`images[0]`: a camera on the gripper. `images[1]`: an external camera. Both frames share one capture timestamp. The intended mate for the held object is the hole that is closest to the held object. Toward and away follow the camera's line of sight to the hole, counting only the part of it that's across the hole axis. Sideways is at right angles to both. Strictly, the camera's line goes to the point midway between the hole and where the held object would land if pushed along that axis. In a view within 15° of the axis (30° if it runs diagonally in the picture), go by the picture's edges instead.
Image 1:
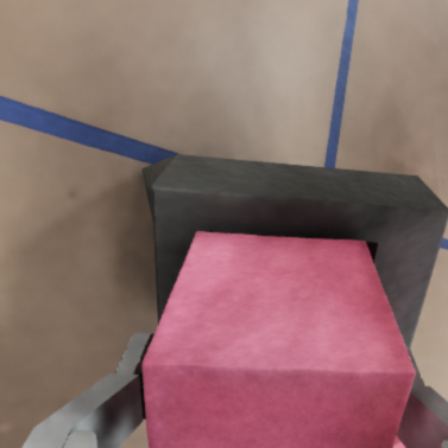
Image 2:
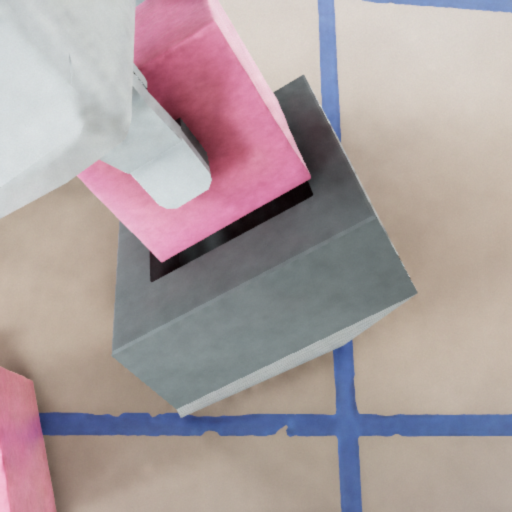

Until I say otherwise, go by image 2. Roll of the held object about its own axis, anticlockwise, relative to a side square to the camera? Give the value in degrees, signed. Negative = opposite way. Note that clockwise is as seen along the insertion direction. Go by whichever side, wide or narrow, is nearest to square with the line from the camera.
-14

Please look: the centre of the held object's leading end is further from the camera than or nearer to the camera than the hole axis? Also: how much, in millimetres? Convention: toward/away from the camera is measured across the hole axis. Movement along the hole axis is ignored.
Further, 2 mm
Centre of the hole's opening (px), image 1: [282, 308]
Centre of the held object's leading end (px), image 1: [274, 303]
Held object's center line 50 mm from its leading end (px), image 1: [274, 427]
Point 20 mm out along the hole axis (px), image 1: [282, 346]
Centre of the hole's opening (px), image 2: [219, 189]
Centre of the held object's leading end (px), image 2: [224, 176]
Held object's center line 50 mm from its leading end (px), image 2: [140, 66]
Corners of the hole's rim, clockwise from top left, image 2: [148, 184], [279, 107], [313, 195], [149, 284]
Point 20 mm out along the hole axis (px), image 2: [189, 148]
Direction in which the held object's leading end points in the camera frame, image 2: [0.50, 0.61, 0.61]
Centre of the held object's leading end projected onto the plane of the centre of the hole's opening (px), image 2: [227, 179]
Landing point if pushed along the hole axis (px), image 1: [274, 300]
